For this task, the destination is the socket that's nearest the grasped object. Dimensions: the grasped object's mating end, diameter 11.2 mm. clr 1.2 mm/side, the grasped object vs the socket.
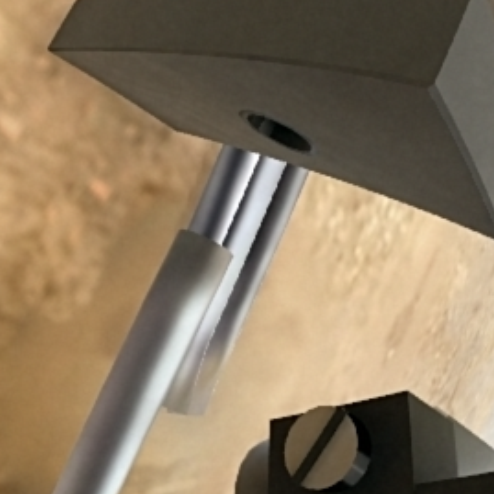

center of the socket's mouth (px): (279, 133)
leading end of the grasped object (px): (205, 243)
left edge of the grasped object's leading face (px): (178, 230)
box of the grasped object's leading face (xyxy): [178, 229, 233, 257]
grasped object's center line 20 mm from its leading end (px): (158, 341)
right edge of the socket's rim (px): (311, 150)
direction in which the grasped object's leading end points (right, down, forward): [0.44, -0.90, 0.02]
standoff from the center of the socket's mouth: 25 mm
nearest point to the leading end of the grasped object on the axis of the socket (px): (218, 249)
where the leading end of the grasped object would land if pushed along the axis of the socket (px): (267, 126)
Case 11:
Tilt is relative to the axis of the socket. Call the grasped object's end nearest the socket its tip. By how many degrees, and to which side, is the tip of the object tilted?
2° to the left
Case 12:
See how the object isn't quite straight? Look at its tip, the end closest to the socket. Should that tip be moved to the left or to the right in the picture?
Right
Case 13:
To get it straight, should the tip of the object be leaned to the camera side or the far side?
Lean it 10° to the camera side.
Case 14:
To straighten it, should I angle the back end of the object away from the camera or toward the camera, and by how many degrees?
Away from the camera, 10 degrees
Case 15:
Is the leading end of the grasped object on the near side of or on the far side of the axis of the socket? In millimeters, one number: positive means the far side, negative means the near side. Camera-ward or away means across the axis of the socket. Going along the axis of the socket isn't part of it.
0
